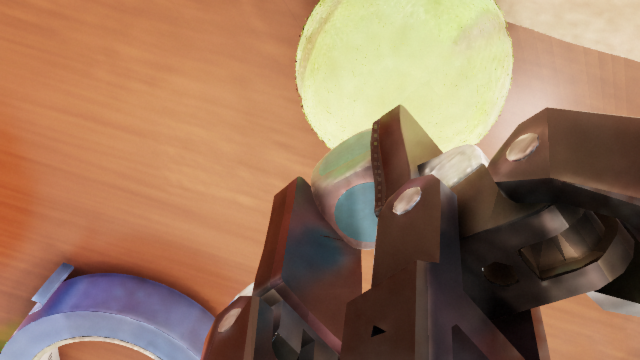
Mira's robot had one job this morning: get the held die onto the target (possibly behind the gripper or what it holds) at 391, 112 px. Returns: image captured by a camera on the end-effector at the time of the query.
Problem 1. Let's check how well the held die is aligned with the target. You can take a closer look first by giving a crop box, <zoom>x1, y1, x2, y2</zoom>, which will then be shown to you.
<zoom>270, 60, 480, 270</zoom>
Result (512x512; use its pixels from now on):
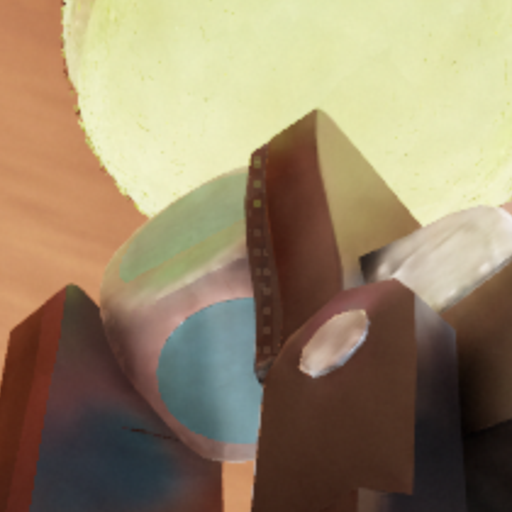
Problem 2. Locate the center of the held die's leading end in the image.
(254, 256)
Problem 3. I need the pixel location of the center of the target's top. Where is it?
(296, 128)
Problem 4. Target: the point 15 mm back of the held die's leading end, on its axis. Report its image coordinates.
(248, 332)
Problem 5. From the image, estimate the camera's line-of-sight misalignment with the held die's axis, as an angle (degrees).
25.5 degrees
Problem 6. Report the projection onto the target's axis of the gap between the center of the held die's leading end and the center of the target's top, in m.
0.0316 m
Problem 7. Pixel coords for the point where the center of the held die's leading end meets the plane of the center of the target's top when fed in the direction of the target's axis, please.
(286, 111)
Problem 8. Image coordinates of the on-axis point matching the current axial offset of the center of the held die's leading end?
(266, 275)
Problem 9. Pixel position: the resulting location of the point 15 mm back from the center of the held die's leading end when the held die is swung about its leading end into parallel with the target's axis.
(234, 343)
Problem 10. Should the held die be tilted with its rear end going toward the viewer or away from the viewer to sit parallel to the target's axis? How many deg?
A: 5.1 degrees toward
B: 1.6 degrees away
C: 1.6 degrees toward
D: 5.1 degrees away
D
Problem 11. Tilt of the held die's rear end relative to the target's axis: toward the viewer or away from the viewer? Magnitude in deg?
toward, 5.1 degrees
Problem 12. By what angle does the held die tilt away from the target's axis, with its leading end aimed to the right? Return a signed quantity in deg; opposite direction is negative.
-3.6
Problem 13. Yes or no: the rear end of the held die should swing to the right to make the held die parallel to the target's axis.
no
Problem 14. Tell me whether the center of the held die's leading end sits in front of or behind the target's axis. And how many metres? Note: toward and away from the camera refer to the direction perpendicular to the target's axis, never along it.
in front, 0.0017 m
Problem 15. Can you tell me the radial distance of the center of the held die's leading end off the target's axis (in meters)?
0.0023 m
